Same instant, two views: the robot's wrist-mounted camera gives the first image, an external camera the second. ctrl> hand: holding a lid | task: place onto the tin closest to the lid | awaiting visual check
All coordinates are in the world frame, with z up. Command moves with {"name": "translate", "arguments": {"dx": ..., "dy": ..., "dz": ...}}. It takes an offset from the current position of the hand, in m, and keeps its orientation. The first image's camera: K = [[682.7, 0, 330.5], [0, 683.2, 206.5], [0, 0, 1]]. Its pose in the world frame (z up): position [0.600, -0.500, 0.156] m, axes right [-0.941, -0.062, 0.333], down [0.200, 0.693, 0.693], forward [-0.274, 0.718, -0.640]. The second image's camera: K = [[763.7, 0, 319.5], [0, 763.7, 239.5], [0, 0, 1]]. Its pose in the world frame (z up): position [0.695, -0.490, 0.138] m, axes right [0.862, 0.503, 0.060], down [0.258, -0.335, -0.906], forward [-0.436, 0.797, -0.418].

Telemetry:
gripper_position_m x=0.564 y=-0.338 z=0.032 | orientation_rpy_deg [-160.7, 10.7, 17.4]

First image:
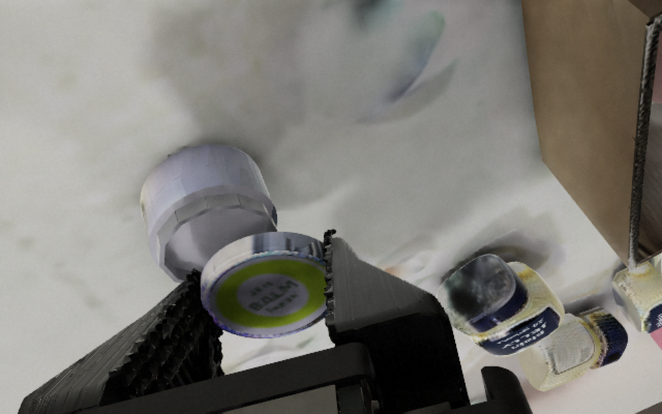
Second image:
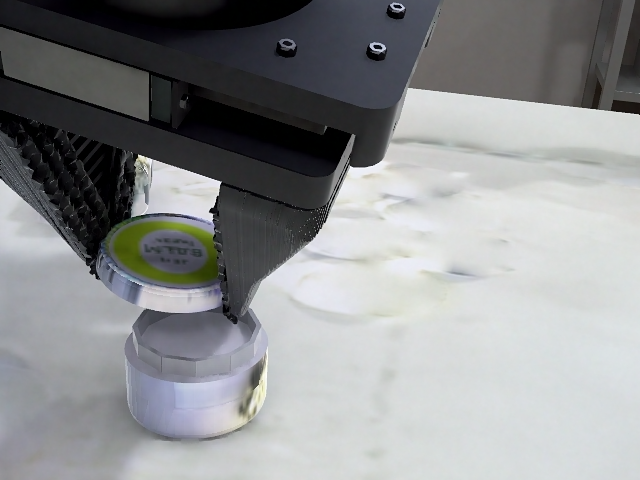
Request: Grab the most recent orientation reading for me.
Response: [-160.7, 10.7, 17.4]

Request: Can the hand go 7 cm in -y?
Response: {"name": "translate", "arguments": {"dx": 0.000, "dy": -0.070, "dz": 0.000}}

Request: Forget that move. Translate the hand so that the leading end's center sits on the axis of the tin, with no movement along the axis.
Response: {"name": "translate", "arguments": {"dx": 0.012, "dy": -0.004, "dz": 0.000}}
